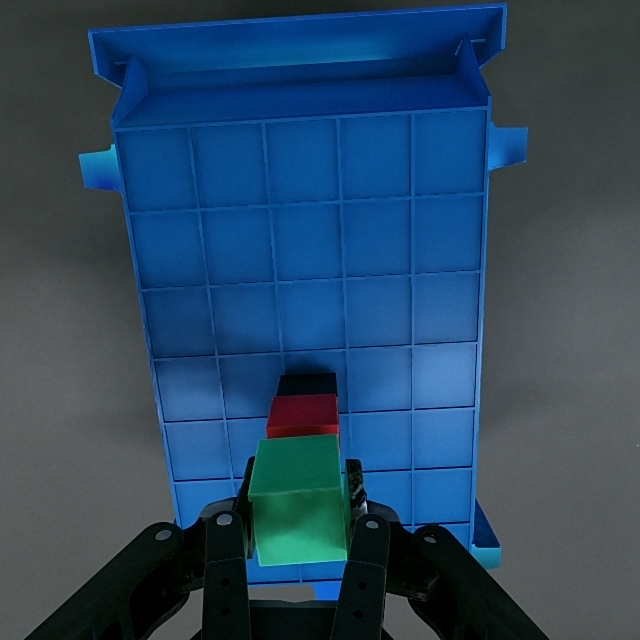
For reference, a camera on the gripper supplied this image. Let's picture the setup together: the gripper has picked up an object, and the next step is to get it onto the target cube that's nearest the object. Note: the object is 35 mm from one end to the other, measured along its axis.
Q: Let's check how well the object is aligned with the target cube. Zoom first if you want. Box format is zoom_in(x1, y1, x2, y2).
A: zoom_in(220, 370, 390, 540)
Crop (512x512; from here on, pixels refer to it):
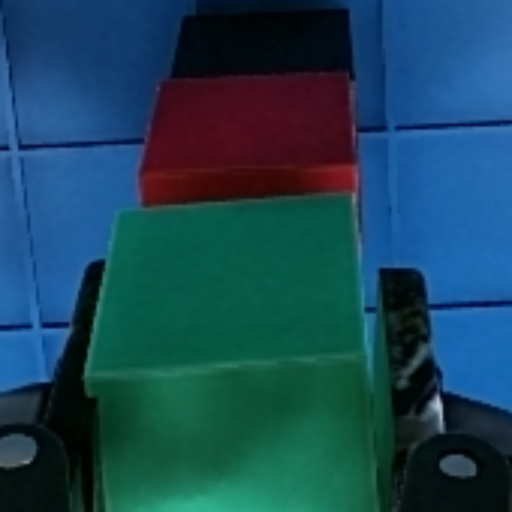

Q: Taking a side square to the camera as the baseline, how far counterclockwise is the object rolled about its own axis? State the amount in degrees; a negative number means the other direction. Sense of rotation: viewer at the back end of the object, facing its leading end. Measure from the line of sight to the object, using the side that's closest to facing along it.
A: 7

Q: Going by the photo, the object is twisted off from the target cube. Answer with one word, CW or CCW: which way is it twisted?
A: CCW

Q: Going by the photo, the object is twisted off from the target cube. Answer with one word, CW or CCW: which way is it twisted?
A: CCW

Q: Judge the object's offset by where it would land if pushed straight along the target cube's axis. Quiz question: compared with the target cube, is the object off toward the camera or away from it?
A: Toward it

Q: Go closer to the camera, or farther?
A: Farther.

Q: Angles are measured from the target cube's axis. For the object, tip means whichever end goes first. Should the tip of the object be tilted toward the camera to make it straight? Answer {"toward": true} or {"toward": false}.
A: {"toward": false}

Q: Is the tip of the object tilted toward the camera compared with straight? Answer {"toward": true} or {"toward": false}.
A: {"toward": true}

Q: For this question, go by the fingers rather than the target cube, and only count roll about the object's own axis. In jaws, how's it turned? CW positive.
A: -5°

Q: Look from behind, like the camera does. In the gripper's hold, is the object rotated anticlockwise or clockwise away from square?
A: It's rotated anticlockwise by 5 degrees.

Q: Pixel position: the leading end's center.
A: (246, 298)

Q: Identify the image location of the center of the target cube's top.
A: (253, 265)

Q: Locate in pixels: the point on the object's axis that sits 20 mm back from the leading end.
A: (242, 393)

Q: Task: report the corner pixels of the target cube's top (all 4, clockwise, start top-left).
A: (135, 172), (358, 162), (366, 355), (153, 364)

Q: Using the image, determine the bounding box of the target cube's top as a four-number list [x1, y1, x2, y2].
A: [135, 162, 366, 364]

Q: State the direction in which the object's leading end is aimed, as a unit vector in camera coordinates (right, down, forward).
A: [-0.01, -0.33, 0.94]

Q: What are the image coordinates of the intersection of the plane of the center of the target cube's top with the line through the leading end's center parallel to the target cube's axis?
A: (249, 242)

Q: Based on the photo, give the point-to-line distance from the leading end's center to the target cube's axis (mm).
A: 4.4 mm

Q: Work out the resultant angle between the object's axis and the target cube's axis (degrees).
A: 4 deg
